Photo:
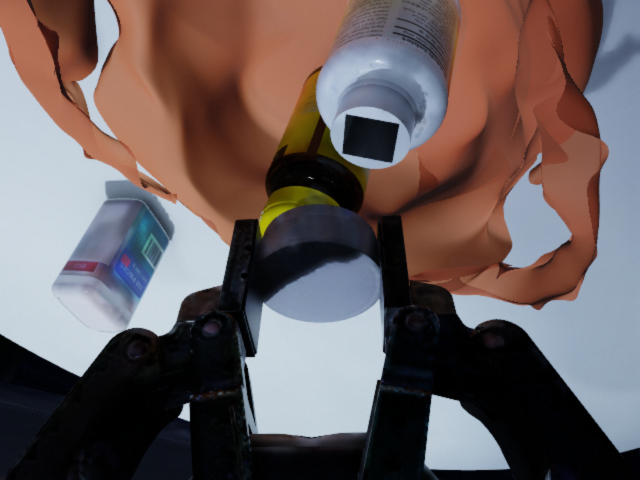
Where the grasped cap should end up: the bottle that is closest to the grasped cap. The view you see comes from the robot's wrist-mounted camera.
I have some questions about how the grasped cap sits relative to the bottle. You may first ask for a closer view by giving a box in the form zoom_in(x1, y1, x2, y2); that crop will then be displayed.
zoom_in(130, 60, 480, 410)
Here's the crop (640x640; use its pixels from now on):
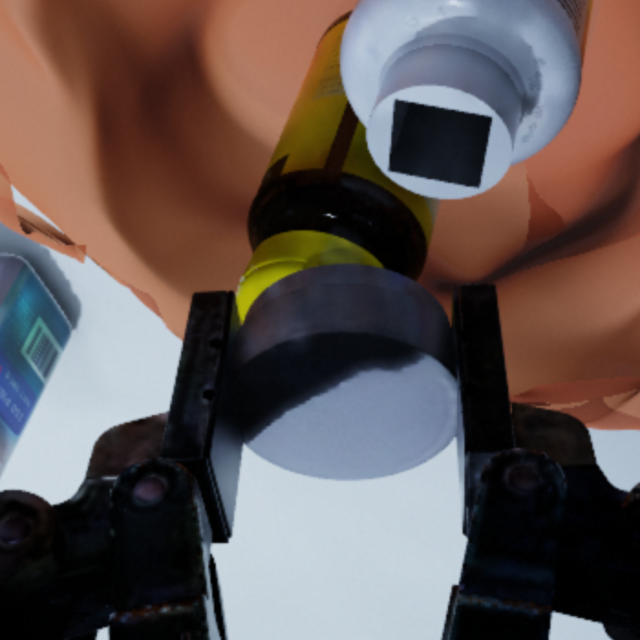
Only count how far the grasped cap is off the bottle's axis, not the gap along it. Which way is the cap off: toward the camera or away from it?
Toward the camera, 8 mm.
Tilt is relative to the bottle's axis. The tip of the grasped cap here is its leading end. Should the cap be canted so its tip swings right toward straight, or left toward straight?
Right
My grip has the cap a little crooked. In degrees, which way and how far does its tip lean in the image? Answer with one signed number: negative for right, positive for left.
11.7°
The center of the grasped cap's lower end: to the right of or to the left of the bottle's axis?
left
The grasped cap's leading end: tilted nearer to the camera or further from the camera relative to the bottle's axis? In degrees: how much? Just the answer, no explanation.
6.9° further
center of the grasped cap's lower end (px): (346, 339)
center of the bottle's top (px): (438, 145)
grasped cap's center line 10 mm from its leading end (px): (345, 382)
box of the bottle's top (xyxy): [365, 84, 512, 199]
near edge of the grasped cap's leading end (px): (364, 264)
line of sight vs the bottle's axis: 42.4°
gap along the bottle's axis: 63 mm
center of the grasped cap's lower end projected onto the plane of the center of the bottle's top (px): (417, 107)
